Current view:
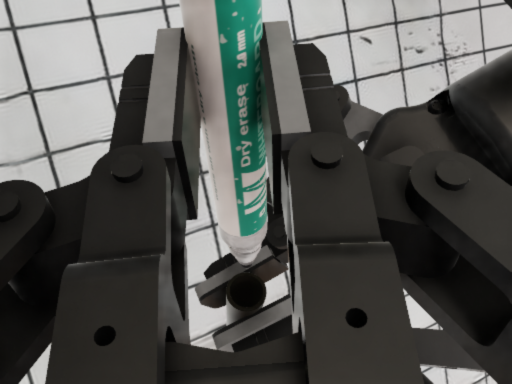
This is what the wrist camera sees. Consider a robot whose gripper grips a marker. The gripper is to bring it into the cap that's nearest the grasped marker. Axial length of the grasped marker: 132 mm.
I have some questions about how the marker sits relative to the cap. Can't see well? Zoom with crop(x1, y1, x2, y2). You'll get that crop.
crop(190, 220, 300, 330)
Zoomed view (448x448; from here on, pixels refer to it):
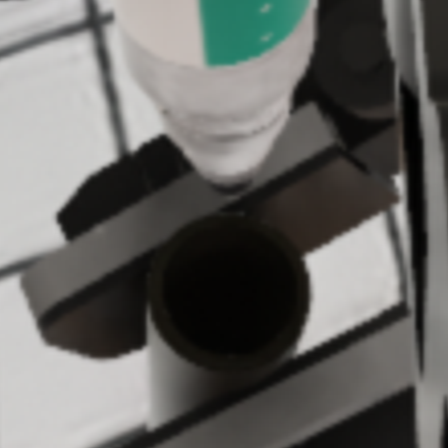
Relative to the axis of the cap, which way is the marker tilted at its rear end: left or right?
left
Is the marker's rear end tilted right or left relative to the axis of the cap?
left
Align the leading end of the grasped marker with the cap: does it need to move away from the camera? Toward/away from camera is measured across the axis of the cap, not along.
no
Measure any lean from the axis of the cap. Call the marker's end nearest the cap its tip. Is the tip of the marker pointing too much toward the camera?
Yes
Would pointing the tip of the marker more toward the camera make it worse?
Yes
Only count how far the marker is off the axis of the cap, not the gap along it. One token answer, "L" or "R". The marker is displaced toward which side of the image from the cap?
L
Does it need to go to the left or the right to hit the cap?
right
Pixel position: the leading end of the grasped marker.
(232, 191)
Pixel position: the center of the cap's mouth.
(229, 288)
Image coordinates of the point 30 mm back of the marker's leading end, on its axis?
(215, 24)
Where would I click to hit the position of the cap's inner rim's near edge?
(220, 354)
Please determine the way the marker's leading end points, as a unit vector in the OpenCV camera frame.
[0.03, 0.56, 0.83]
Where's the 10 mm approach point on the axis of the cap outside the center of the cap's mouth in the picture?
(235, 251)
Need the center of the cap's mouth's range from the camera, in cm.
21.1 cm
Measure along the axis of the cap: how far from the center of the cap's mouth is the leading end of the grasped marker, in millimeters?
14 mm
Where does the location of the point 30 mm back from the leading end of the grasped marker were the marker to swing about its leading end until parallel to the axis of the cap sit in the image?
(253, 45)
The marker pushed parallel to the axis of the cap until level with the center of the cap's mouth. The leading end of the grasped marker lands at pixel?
(224, 246)
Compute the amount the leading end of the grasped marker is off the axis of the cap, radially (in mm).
4 mm
